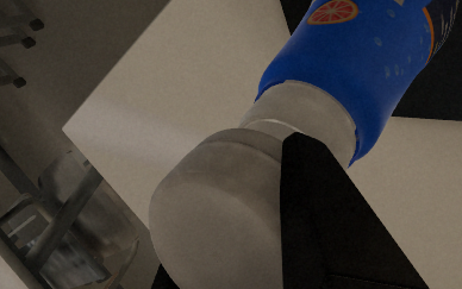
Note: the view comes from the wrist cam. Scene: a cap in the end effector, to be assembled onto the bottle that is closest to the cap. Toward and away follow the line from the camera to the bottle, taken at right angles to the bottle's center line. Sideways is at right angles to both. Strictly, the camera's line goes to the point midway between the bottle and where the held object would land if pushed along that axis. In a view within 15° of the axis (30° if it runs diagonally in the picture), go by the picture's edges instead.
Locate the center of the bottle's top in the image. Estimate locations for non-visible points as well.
(281, 162)
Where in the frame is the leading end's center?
(258, 197)
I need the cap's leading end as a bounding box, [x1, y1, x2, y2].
[193, 125, 335, 265]
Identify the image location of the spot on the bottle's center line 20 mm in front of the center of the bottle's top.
(246, 215)
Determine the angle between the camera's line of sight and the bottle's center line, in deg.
50°
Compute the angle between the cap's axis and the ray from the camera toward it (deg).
47°
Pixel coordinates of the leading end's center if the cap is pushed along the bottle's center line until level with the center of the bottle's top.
(285, 157)
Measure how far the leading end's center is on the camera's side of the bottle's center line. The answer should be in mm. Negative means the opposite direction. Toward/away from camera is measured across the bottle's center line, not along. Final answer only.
2.6
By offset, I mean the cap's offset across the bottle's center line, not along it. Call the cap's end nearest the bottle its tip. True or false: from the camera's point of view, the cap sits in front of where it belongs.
True
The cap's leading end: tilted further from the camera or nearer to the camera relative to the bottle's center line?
further
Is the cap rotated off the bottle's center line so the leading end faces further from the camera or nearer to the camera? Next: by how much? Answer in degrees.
further, 9°
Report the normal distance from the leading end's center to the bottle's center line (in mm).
2.6 mm
